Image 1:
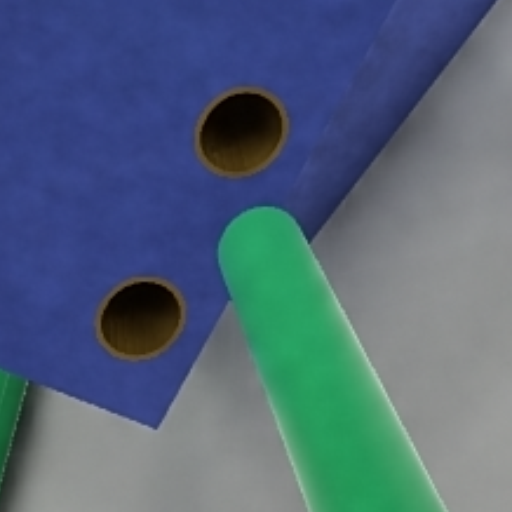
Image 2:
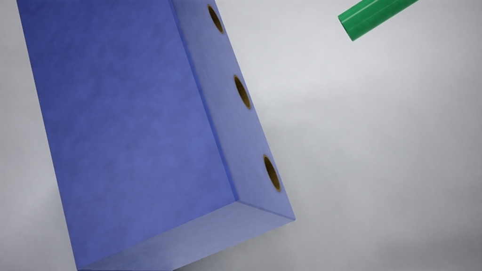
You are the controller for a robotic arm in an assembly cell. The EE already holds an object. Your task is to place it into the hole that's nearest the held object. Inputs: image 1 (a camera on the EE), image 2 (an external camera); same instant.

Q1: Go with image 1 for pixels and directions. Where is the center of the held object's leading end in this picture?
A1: [260, 248]

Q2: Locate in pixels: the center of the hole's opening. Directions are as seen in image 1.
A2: [241, 132]

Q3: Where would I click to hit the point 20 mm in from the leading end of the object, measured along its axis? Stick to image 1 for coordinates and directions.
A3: [297, 340]

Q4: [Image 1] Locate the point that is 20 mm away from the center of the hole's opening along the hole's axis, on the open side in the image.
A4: [259, 209]

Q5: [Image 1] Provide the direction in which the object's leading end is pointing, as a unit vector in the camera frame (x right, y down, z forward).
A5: [-0.11, -0.21, 0.97]

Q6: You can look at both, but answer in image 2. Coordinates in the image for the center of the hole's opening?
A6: [242, 92]

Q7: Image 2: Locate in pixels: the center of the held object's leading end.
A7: [345, 29]

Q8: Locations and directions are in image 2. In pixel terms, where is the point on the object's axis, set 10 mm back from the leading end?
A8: [376, 9]

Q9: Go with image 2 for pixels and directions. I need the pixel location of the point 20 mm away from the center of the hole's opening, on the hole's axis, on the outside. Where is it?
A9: [302, 63]

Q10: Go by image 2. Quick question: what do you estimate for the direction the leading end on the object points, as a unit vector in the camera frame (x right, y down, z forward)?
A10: [-0.84, 0.50, 0.21]

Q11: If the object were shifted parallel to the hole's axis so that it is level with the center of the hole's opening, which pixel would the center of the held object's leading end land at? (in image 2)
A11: [236, 81]

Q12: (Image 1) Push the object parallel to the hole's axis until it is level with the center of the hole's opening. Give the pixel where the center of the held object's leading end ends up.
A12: [227, 105]

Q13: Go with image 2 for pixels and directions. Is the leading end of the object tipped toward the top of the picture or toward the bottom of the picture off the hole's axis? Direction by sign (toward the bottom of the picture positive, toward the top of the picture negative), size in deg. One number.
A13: 6

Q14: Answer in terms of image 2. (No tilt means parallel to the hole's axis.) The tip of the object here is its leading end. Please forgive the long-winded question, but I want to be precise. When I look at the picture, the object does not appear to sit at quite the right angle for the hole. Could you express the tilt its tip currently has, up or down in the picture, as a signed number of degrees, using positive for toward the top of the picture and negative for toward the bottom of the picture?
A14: -6°

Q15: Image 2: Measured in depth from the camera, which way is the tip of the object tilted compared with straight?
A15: Toward the camera

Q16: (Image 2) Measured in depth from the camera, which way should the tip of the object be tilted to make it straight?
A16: Away from the camera

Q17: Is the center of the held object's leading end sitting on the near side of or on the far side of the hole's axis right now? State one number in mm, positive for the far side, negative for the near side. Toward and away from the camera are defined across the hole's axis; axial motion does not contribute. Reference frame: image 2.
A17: -1.7

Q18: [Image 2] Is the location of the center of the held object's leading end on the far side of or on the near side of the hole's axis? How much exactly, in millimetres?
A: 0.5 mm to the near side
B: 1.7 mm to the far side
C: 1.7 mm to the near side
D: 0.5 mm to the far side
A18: C
